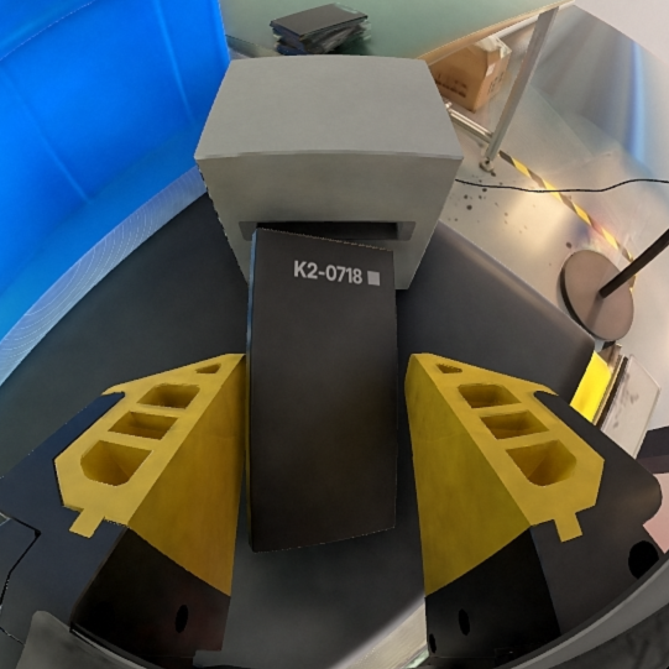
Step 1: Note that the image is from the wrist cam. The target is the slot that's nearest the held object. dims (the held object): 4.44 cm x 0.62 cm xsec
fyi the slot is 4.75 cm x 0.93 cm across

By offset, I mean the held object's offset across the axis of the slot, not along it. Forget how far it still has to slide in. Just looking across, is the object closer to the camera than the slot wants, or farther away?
closer

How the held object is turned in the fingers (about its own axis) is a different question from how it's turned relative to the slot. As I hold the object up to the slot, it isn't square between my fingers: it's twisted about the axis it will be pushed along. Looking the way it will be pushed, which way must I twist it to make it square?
Counterclockwise

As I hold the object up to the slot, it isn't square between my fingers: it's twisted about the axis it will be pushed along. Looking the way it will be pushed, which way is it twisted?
Clockwise

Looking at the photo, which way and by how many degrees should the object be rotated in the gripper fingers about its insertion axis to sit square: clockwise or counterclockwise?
counterclockwise, 24.4°

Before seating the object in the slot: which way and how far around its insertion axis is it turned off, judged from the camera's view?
clockwise 24.1°

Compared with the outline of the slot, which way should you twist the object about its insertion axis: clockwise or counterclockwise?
Twist it counterclockwise.

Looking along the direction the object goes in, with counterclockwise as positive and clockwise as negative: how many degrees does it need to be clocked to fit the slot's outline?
24.1°

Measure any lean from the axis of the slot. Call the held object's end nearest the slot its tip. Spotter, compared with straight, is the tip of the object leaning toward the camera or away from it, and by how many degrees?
Toward the camera, 12.6°
